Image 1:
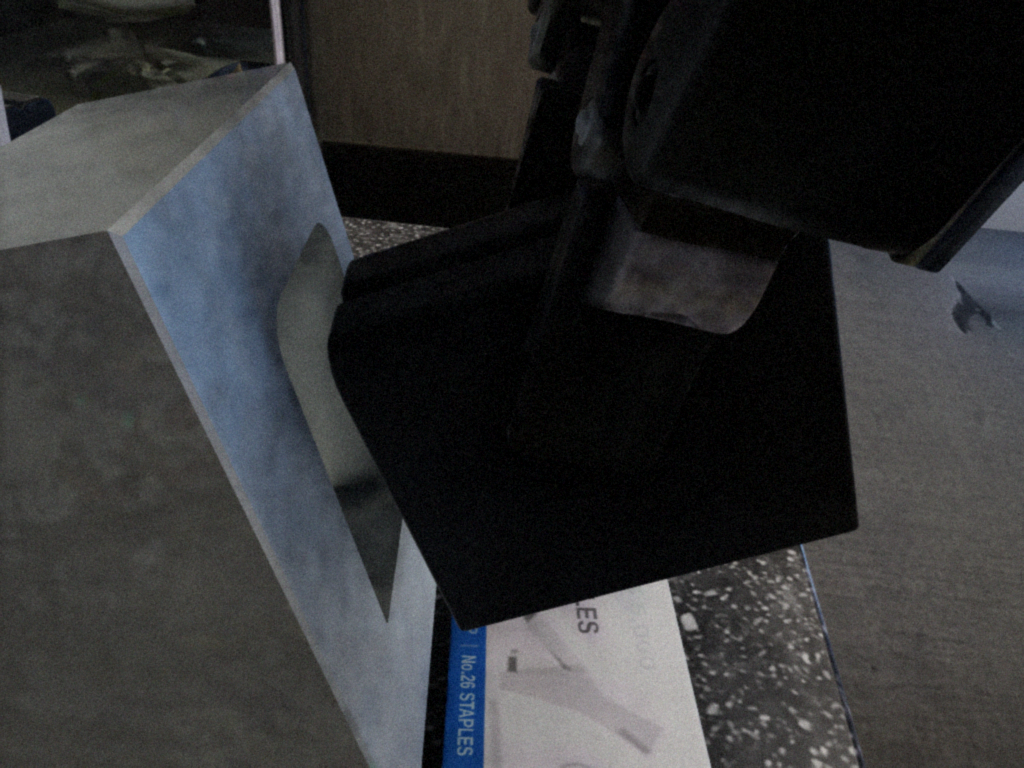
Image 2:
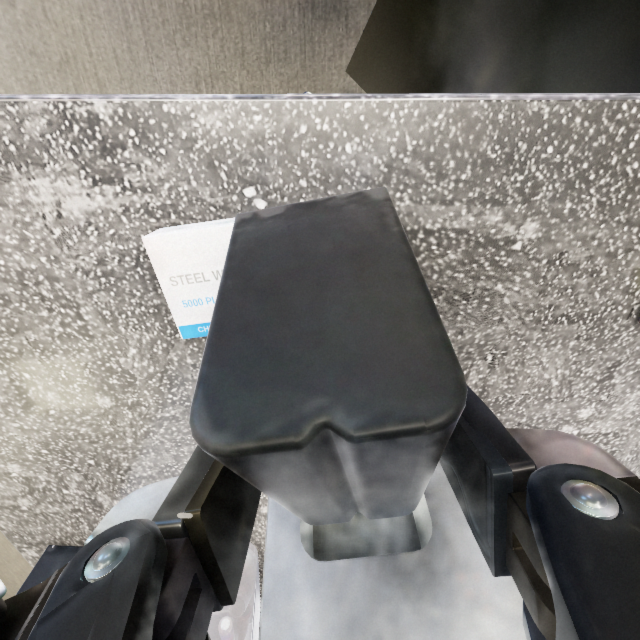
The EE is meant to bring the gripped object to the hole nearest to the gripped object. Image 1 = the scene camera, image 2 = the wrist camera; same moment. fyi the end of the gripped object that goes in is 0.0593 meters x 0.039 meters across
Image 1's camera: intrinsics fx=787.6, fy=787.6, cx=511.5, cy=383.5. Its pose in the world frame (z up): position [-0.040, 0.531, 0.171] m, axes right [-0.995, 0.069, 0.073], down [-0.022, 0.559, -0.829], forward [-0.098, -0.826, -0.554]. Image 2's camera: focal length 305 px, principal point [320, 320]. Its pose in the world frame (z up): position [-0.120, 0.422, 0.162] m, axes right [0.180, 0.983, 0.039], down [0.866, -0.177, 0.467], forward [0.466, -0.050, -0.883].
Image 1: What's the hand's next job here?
Tilt the gripped object's back end 7° toward the bottom of the picture, pivoting on its leading end. Shift the gripped object 5.4 mm toward the top of the picture and 5.0 mm nearer to the camera. Then slide it straight in.
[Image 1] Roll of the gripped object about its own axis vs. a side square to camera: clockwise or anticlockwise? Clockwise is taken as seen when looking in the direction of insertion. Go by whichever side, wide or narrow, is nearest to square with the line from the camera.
anticlockwise
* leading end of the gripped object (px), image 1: [401, 440]
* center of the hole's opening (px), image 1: [354, 416]
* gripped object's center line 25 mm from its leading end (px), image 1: [536, 401]
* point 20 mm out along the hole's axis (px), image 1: [469, 398]
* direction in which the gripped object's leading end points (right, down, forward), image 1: [-0.95, 0.28, 0.11]
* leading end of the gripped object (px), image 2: [348, 424]
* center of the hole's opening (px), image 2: [354, 452]
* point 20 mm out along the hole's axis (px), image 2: [352, 423]
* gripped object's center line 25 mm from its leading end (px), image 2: [341, 393]
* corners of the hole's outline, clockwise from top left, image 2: [299, 388], [391, 377], [440, 550], [300, 563]
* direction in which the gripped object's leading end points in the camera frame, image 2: [0.15, 0.63, 0.76]
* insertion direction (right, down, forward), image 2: [0.12, 0.73, 0.67]
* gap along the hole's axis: 6.2 mm
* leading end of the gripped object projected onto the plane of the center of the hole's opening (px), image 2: [349, 433]
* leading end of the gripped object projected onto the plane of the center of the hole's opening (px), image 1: [367, 446]
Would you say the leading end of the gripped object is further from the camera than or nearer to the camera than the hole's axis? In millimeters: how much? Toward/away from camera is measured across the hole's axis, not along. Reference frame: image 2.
further, 7.2 mm
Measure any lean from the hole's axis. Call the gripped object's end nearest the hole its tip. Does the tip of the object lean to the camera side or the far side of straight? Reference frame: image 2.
It leans to the far side, by 7°.
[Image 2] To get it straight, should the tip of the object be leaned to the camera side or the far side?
Lean it 7° to the camera side.
